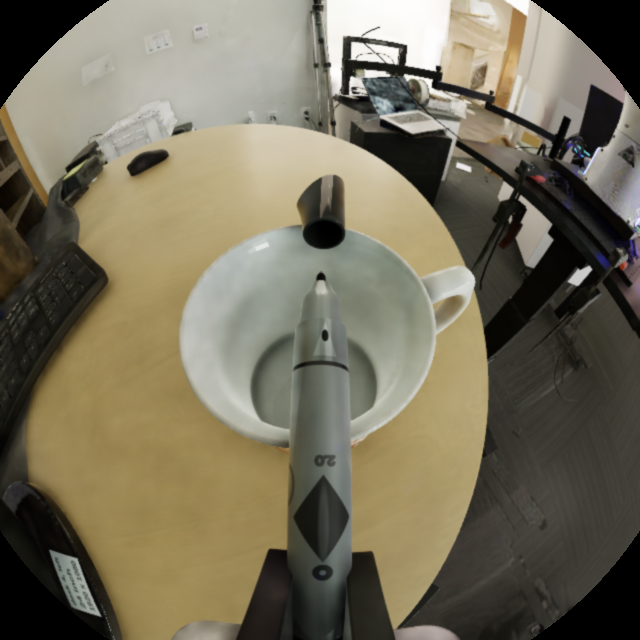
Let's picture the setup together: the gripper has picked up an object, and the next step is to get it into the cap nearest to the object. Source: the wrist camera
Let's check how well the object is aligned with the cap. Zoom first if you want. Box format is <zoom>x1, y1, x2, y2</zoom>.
<zoom>220, 200, 400, 380</zoom>
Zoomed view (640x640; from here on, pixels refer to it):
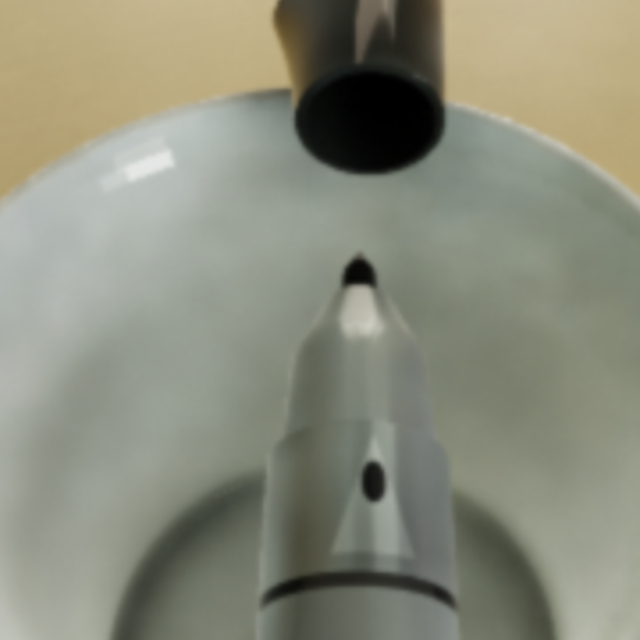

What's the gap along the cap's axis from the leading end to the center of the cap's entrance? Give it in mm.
16.7 mm

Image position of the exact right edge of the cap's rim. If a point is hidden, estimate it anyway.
[435, 125]

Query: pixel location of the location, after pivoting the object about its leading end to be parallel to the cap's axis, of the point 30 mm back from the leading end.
[350, 534]

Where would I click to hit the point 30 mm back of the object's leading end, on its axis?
[358, 533]

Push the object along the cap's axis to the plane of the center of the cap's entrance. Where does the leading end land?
[363, 138]

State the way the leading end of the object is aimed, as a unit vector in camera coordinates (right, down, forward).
[0.01, -0.85, 0.53]

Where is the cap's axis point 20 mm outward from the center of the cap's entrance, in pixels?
[366, 261]

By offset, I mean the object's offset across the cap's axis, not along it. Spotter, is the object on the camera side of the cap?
No

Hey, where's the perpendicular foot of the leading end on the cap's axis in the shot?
[367, 235]

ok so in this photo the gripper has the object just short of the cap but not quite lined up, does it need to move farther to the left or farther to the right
farther to the right

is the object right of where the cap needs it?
no

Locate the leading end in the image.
[359, 250]

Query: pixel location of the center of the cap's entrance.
[370, 122]
